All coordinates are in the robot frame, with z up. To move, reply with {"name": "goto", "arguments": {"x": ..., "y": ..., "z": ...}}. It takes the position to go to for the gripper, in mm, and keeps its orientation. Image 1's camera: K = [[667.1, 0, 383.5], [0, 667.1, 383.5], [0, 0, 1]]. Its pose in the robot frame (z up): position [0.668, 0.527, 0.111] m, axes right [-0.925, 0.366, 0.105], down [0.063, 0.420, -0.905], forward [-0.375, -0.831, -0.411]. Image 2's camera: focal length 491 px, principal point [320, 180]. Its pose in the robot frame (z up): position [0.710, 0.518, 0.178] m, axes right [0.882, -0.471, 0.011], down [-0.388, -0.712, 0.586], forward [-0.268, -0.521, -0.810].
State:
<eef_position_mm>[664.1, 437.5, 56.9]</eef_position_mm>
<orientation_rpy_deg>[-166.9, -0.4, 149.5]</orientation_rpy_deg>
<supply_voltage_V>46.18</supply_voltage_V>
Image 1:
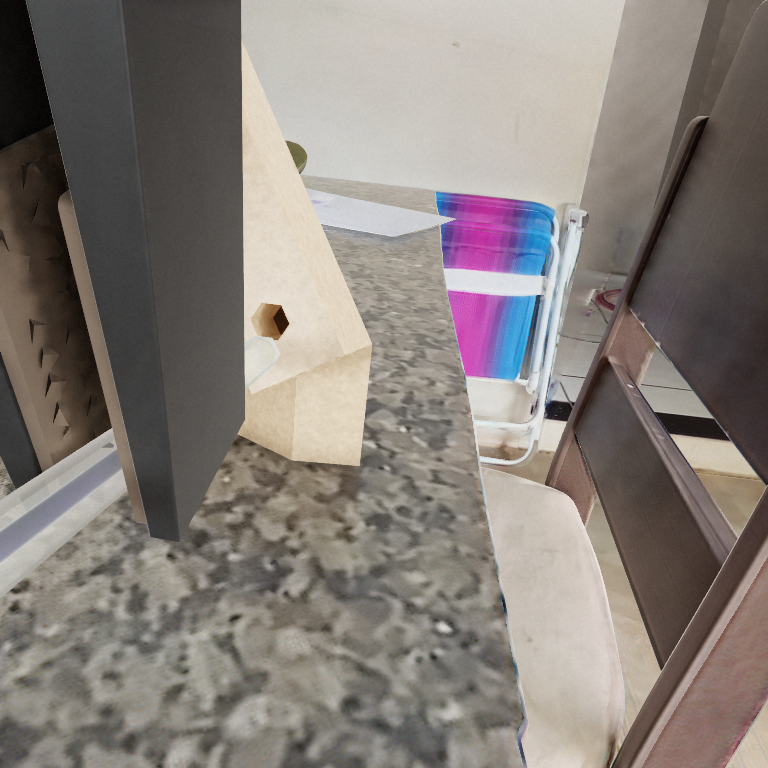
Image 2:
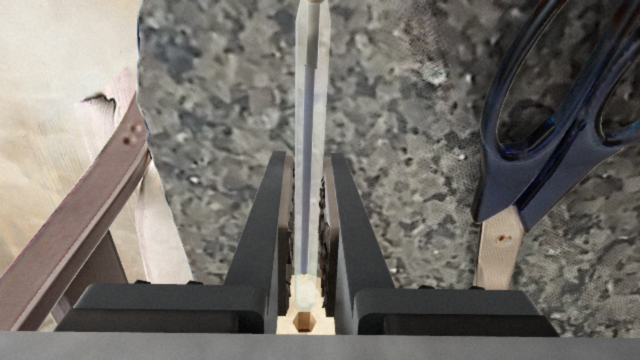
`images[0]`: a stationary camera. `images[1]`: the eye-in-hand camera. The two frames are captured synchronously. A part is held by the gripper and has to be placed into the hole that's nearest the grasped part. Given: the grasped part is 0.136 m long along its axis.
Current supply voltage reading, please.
46.18 V

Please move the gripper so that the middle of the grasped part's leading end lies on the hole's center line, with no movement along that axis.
{"name": "goto", "arguments": {"x": 663.2, "y": 435.8, "z": 63.4}}
